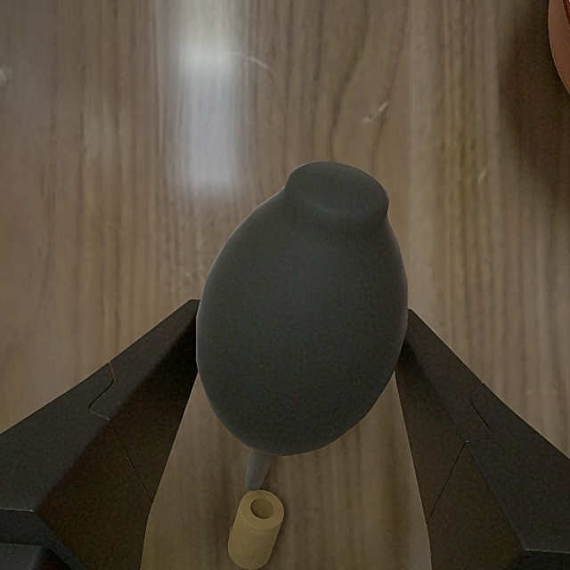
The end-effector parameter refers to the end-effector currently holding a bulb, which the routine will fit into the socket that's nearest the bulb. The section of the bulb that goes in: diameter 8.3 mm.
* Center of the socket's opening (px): [262, 508]
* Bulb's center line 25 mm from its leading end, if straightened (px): [267, 436]
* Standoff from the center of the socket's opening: 11.7 mm

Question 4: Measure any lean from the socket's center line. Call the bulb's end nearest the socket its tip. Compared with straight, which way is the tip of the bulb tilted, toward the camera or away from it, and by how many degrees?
Away from the camera, 16.2°

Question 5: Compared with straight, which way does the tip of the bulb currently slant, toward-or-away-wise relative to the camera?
Away from the camera
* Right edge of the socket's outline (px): [273, 512]
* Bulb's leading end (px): [253, 483]
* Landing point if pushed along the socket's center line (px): [246, 504]
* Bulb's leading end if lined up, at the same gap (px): [268, 488]

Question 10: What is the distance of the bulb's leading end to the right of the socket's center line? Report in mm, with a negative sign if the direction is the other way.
-6.3
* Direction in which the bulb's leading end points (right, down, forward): [-0.17, 0.73, 0.66]
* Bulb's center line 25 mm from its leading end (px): [261, 451]
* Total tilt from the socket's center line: 16.2°
